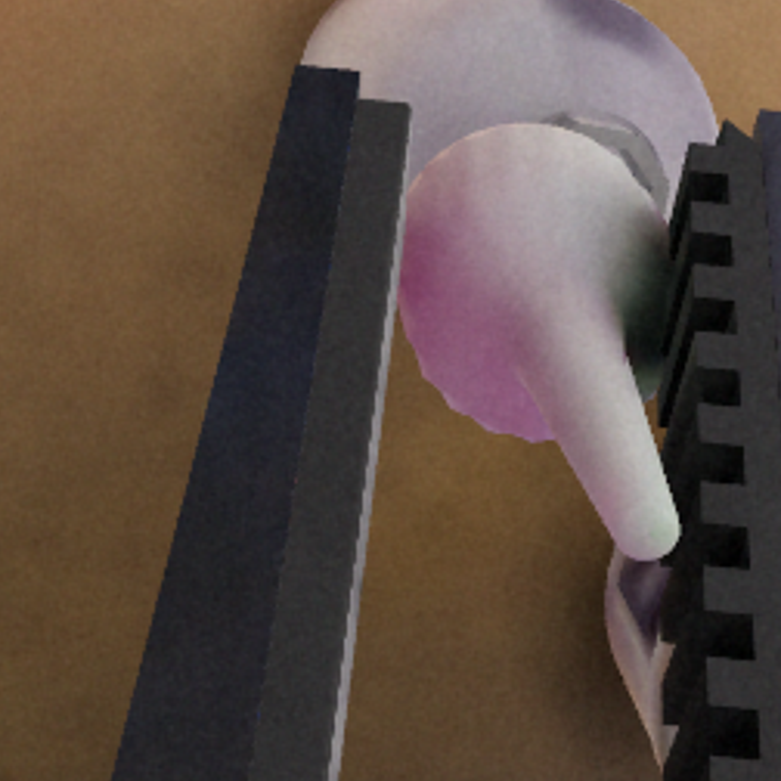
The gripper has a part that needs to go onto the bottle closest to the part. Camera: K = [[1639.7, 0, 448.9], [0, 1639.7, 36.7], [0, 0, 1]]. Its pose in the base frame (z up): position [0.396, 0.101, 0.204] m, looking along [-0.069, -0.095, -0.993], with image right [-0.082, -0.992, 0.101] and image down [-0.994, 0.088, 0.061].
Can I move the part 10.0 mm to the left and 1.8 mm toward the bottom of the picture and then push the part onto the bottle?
Not yet. That move goes the wrong way. Swing the part's rear end 9° toward the top of the picture, pivoting on its leading end. Shift the part 10.0 mm to the right and 1.8 mm toward the bottom of the picture. Then slide it straight on.
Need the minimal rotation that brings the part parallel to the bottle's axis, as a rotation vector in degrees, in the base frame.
[1, 9, 0]
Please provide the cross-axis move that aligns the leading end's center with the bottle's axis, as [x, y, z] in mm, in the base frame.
[-2.6, -9.8, 0.0]
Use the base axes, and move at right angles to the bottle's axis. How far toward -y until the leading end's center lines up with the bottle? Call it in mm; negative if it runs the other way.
9.8
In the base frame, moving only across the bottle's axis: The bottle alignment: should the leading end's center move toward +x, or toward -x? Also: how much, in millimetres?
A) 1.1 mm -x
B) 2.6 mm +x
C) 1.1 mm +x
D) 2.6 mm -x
D
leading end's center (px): [520, 247]
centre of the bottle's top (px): [592, 200]
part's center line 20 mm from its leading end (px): [576, 382]
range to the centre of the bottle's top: 13.2 cm
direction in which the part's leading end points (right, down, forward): [-0.10, -0.21, 0.97]
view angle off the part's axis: 21°
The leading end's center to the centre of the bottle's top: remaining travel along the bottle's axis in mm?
Can't tell exactly when looking along the axis: about 26 to 40 mm. A side view would settle it.
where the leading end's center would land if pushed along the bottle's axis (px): [468, 180]
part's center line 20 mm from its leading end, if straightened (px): [577, 322]
